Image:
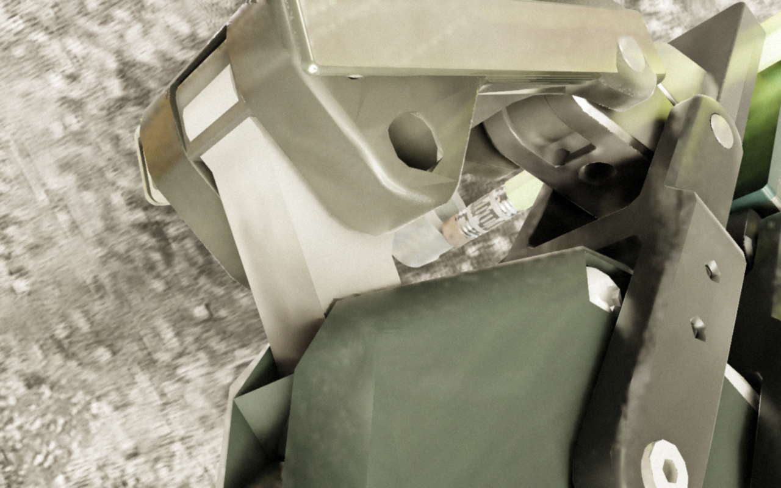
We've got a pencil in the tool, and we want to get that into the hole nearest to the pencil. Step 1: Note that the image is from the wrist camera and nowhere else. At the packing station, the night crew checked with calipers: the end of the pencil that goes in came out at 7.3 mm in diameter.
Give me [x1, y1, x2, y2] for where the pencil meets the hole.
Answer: [380, 110, 560, 290]
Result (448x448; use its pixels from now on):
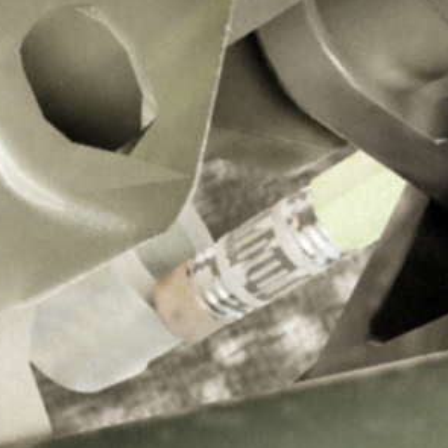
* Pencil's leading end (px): [175, 311]
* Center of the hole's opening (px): [163, 246]
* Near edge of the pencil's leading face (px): [159, 322]
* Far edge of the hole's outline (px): [186, 232]
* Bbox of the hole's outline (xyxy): [127, 201, 198, 291]
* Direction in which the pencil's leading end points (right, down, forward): [-0.69, 0.43, 0.58]
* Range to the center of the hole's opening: 19.7 cm
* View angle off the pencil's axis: 58 deg

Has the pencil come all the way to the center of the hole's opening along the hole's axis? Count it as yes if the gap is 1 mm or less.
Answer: Yes
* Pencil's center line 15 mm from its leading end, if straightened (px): [297, 238]
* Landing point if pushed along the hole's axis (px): [171, 314]

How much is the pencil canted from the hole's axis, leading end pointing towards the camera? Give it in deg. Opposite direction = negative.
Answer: 1

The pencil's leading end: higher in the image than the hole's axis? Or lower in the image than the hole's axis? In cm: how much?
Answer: 0.58 cm lower

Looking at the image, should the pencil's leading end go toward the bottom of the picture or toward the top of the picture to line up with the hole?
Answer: Up

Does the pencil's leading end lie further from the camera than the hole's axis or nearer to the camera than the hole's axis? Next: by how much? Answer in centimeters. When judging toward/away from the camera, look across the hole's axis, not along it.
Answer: 0.50 cm nearer
